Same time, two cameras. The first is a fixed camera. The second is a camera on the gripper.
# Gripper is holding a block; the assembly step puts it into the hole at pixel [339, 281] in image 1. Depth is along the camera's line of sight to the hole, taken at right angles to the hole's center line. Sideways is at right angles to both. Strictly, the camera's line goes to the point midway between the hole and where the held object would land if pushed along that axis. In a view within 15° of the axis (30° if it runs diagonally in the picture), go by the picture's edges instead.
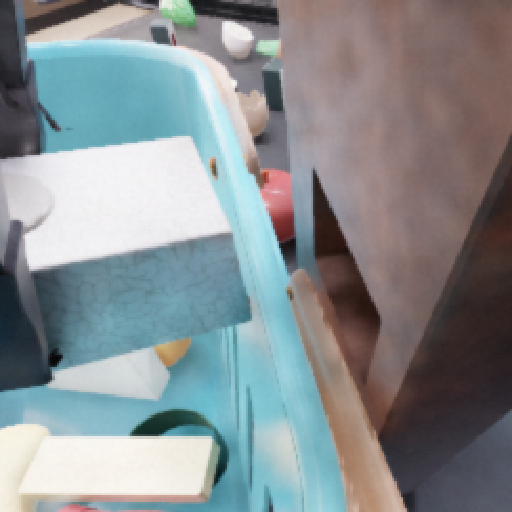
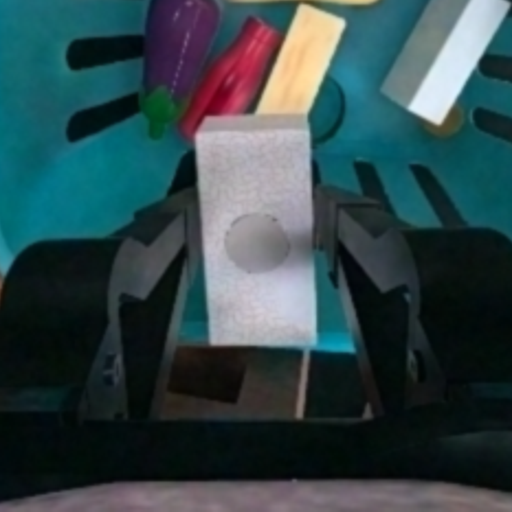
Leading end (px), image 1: [222, 229]
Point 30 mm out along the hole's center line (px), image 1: [167, 319]
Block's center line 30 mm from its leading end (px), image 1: [58, 261]
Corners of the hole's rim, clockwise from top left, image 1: [311, 163], [381, 320], [365, 388], [313, 257]
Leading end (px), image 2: [263, 324]
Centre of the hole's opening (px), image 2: [193, 370]
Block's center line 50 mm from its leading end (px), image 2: [256, 178]
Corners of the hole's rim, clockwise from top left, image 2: [157, 342], [249, 356], [236, 404], [132, 385]
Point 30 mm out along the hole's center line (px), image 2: [194, 286]
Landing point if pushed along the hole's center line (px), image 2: [262, 373]
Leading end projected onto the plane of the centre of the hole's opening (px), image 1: [305, 215]
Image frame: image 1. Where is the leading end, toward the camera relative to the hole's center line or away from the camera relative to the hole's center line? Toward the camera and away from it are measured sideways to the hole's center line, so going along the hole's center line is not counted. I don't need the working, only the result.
Away
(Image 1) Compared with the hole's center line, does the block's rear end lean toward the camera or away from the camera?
Toward
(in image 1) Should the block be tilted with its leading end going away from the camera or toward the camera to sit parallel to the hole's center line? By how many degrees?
Toward, 4°
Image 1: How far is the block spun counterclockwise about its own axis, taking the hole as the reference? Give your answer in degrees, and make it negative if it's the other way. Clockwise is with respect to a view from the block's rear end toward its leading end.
7
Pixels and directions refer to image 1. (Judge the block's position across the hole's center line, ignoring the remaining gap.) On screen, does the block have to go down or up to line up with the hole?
Down
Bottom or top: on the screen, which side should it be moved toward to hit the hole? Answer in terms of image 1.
bottom
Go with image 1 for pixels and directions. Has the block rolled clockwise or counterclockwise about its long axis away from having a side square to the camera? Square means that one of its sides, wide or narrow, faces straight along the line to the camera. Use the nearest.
Clockwise
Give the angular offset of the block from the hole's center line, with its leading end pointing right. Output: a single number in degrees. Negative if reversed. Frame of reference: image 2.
4
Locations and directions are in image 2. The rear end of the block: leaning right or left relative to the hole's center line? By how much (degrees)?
Left, 4°
